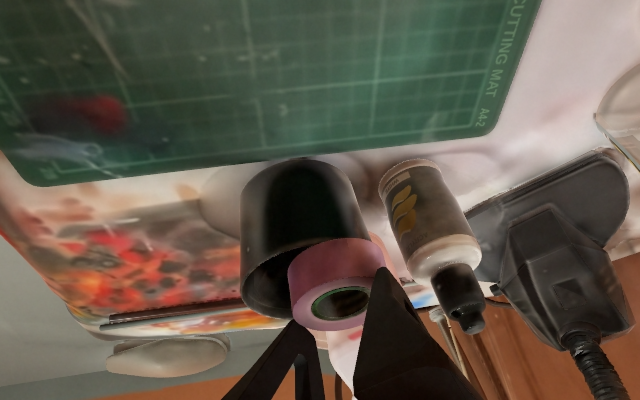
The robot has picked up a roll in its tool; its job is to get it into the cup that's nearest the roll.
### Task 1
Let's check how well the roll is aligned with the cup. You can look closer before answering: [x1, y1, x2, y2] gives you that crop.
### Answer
[120, 20, 500, 400]
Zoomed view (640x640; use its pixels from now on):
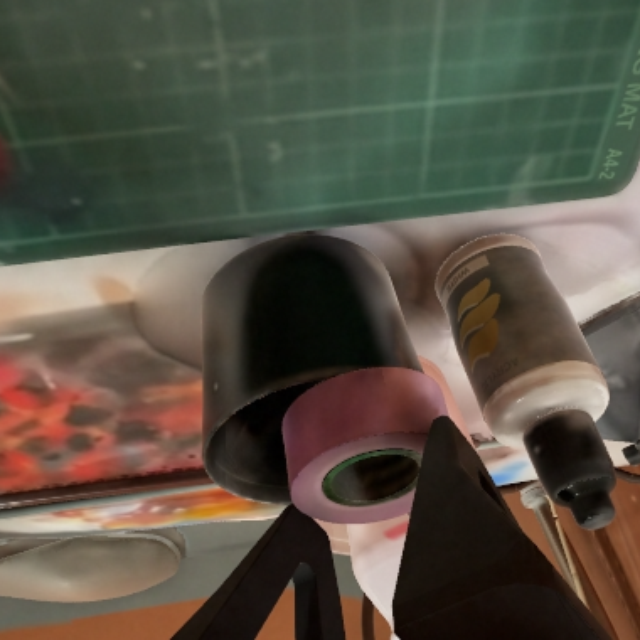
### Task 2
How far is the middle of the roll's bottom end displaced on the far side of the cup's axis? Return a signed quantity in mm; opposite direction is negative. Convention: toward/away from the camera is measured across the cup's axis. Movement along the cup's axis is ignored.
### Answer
-13.0
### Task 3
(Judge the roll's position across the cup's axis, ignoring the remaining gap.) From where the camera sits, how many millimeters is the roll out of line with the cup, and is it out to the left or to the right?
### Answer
12.0 mm, to the right
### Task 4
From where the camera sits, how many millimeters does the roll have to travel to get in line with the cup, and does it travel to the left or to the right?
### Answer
12.0 mm, to the left
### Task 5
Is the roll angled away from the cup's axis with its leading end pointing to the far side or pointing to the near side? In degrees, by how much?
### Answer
far side, 2 degrees
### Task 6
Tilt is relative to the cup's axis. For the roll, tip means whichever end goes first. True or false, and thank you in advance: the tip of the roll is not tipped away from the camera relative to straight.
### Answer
False
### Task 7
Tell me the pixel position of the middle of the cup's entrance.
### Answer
(324, 447)
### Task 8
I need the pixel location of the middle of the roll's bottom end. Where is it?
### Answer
(364, 417)
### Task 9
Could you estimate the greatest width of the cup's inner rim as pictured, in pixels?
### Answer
232 px
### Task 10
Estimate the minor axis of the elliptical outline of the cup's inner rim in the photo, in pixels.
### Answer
119 px
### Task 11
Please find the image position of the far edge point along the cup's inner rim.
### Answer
(337, 498)
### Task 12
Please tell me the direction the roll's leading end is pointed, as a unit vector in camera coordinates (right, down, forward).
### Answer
[-0.17, -0.71, 0.68]
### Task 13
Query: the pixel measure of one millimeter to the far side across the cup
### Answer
1.9
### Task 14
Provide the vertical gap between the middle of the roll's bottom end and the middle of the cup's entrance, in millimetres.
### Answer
1.4 mm
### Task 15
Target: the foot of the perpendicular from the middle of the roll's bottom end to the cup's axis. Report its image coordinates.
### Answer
(324, 452)
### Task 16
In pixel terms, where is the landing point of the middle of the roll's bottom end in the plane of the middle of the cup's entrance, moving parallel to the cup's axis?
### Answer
(363, 412)
